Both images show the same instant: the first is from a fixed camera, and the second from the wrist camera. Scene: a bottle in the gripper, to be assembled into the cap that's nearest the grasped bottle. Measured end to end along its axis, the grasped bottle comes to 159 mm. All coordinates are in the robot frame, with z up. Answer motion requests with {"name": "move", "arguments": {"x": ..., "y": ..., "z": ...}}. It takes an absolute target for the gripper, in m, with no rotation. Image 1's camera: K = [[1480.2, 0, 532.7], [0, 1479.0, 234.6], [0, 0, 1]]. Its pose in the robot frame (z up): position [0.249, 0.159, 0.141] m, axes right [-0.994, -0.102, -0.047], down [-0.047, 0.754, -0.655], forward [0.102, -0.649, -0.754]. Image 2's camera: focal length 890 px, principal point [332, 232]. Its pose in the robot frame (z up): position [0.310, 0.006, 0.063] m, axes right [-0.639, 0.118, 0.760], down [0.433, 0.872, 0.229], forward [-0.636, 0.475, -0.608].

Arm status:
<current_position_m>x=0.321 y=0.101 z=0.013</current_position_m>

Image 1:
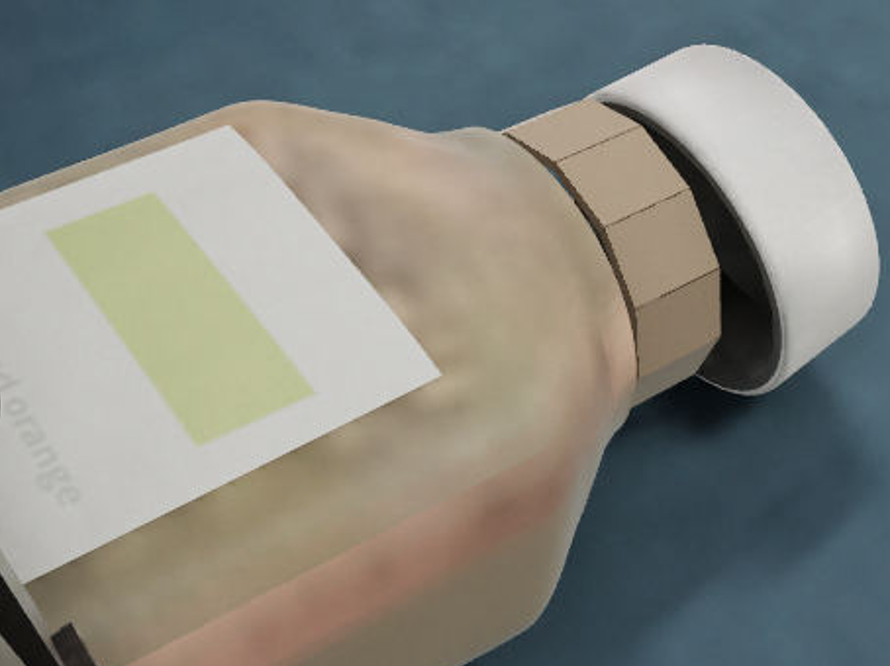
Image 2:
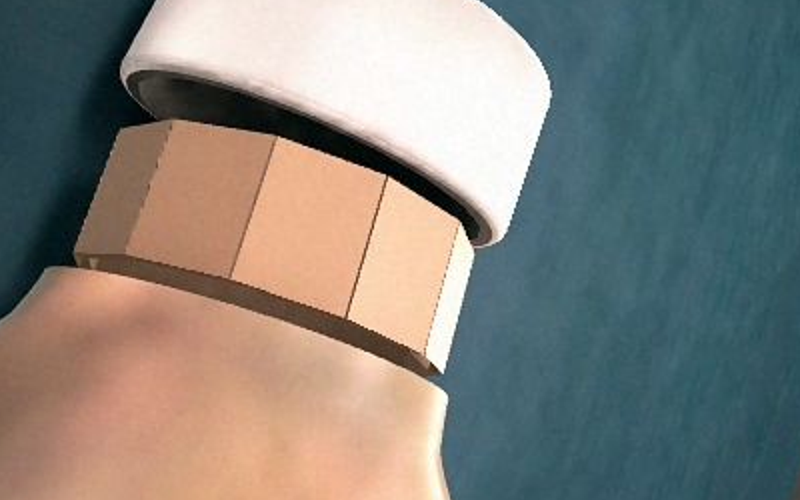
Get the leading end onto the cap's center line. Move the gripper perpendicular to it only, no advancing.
{"name": "move", "arguments": {"x": 0.319, "y": 0.103, "z": 0.010}}
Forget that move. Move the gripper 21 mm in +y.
{"name": "move", "arguments": {"x": 0.321, "y": 0.122, "z": 0.013}}
